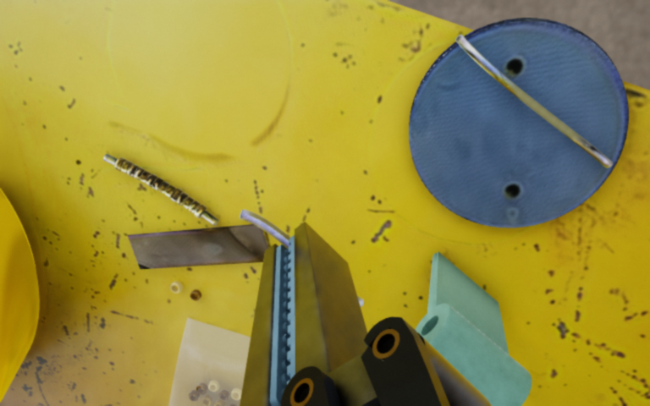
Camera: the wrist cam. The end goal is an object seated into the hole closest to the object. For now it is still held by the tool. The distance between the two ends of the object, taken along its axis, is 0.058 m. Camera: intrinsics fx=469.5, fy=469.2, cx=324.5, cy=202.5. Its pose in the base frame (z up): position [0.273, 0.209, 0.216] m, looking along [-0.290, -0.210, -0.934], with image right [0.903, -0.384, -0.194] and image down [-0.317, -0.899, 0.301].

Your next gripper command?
Swing the object's tail end 23° further from the camera, pivoting on its leading end. Move the object 10.0 mm toward the top of the picture. Then guide it straight in.
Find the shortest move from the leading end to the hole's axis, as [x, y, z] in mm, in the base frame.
[7.9, 4.2, -4.5]
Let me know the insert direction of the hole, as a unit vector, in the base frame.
[0.47, -0.88, 0.00]
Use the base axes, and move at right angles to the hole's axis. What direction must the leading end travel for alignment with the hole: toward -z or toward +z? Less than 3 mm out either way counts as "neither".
-z
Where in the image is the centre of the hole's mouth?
(429, 325)
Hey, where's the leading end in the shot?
(361, 304)
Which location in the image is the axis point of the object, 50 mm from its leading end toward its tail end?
(263, 223)
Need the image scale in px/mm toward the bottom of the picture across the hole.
2.7
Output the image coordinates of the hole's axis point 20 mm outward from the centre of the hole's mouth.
(389, 291)
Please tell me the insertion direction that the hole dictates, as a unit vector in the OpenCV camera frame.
[0.76, 0.64, 0.05]
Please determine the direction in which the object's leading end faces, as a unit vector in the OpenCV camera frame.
[0.67, 0.61, 0.43]
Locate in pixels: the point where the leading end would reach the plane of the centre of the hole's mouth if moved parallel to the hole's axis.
(413, 347)
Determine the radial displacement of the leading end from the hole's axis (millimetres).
10.0 mm
